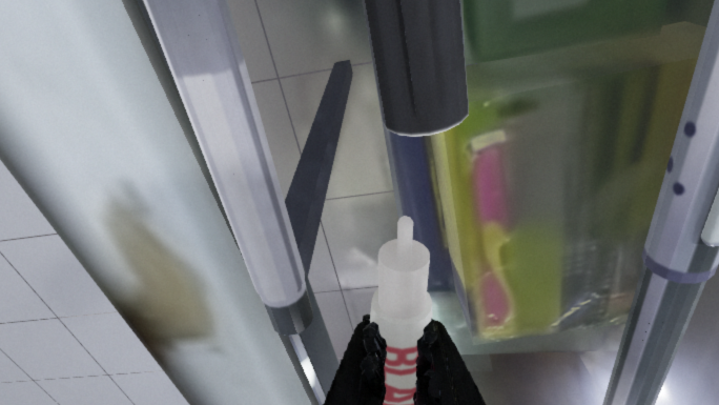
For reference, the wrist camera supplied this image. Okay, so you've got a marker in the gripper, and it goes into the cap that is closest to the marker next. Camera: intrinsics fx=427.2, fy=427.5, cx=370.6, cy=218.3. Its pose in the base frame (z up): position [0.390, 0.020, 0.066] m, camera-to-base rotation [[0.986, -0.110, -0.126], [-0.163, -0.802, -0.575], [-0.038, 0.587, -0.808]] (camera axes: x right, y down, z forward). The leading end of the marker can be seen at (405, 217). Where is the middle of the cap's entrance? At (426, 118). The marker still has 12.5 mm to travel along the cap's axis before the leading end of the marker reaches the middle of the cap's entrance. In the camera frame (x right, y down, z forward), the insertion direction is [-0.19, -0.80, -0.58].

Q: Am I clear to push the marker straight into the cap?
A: Not yet. Swing the marker's back end 10° right, pivoting on its leading end. Move the marker 4 mm right and 2 mm farther from the camera. Then slide it straight in.
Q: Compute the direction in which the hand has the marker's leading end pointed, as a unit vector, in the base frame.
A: [0.15, 0.99, -0.01]
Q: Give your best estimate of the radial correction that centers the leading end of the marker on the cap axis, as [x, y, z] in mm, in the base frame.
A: [4.4, 0.1, -2.5]
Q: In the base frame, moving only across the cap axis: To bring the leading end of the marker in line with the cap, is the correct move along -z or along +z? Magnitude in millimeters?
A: -z, 3 mm
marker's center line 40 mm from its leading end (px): (398, 389)
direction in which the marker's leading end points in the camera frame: [-0.01, -0.81, -0.58]
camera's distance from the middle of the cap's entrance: 5.4 cm
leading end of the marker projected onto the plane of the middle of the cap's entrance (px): (390, 132)
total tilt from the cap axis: 10°
